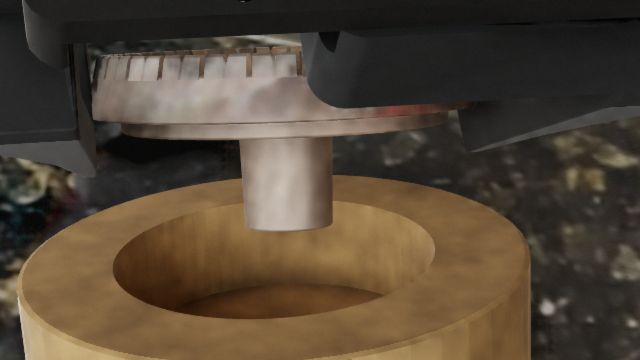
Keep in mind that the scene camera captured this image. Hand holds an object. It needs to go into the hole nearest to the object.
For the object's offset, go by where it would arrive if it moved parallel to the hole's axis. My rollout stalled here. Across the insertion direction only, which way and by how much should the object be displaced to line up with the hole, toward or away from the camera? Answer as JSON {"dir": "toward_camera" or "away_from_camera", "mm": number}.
{"dir": "away_from_camera", "mm": 11.3}
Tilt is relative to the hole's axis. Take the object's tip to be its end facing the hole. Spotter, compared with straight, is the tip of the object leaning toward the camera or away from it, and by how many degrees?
Toward the camera, 11.7°
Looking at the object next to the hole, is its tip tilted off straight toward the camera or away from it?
Its tip is tilted off toward the camera.
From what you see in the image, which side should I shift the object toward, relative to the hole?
The left
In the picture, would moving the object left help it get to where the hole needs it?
Yes
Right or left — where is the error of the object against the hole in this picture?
Right
